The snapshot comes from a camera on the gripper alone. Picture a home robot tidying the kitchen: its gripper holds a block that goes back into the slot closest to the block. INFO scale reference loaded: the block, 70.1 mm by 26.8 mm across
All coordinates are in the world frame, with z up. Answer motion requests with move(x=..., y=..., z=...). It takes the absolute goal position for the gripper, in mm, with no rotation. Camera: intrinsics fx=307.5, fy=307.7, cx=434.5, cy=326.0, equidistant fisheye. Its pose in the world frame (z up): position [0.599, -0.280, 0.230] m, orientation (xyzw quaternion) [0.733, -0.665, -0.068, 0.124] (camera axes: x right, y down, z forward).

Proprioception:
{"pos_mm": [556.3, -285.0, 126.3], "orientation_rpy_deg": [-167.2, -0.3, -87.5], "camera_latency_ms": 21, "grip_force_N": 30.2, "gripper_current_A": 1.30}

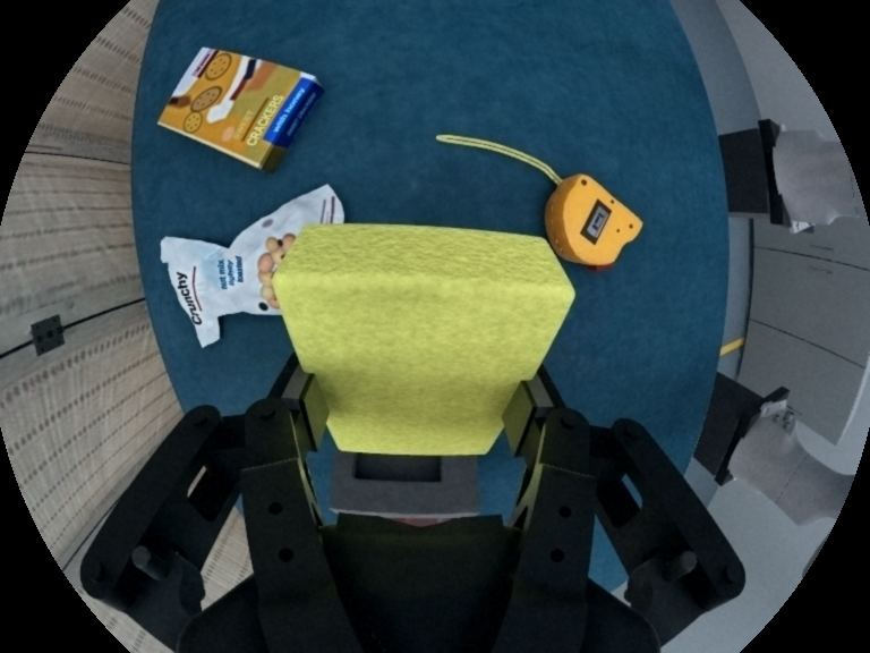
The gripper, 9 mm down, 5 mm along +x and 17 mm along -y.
move(x=561.3, y=-302.0, z=117.3)

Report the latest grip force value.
30.2 N
